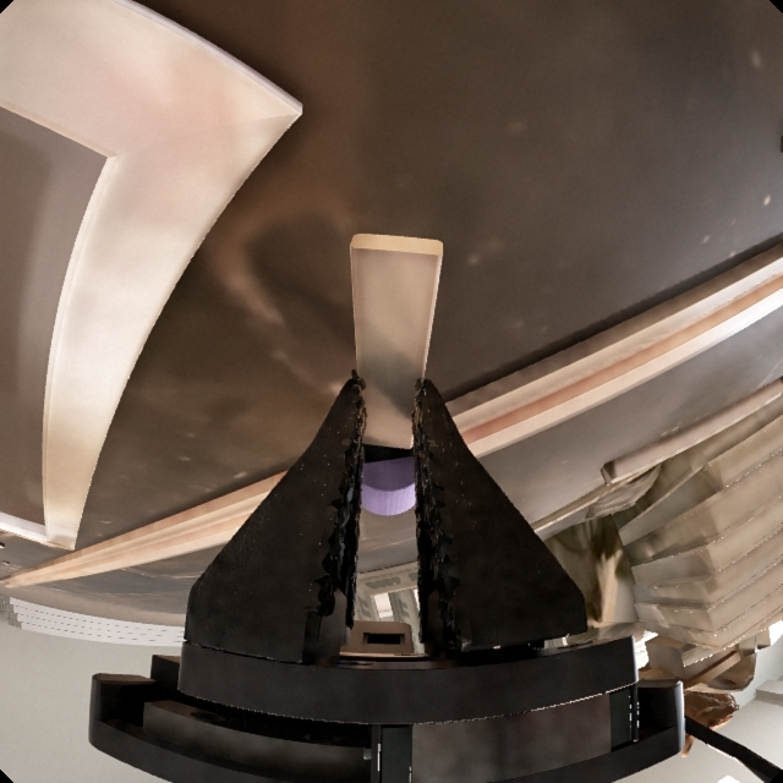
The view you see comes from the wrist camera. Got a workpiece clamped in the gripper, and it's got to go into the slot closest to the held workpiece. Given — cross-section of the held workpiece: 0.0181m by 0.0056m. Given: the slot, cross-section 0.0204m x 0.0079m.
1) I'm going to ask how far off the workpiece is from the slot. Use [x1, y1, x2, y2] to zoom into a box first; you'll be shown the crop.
[290, 280, 510, 500]
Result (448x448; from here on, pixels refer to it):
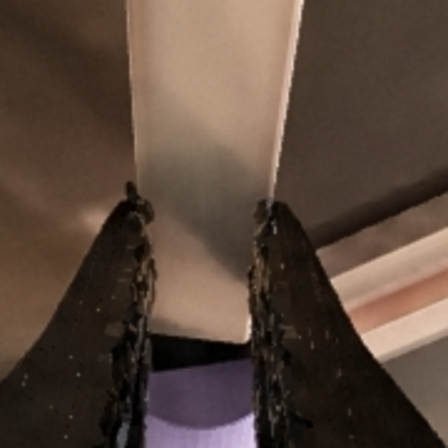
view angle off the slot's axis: 27°
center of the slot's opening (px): [200, 345]

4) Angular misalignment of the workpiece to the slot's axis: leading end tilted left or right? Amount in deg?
0°
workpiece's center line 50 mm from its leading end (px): [208, 135]

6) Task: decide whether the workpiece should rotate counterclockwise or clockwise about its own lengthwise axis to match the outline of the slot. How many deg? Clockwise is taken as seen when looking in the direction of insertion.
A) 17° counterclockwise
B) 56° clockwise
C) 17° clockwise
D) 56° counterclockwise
A

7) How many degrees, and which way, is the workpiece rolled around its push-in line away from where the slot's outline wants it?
17° clockwise.
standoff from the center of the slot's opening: 0.0080 m
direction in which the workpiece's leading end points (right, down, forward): [-0.03, 0.58, 0.82]

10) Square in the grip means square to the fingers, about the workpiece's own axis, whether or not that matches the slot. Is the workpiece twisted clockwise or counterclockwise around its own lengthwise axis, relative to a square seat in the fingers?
clockwise
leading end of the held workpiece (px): [199, 324]
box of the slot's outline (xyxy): [143, 319, 258, 372]
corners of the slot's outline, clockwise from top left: [143, 334], [249, 319], [258, 356], [149, 372]
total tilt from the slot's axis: 0°
